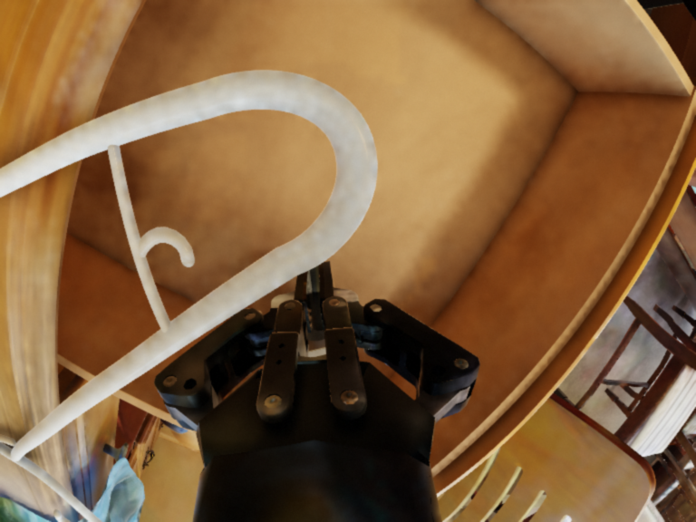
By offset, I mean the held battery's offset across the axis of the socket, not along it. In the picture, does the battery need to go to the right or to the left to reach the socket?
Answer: It needs to go to the left.

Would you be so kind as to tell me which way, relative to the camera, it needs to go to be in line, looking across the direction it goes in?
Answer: Toward the camera

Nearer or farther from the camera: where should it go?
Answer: nearer

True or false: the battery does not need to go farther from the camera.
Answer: True

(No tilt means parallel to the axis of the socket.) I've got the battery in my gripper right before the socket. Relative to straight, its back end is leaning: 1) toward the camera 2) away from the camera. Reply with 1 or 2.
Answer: 2

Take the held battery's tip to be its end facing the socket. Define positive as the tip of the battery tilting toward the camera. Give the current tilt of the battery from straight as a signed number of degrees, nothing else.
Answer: 5
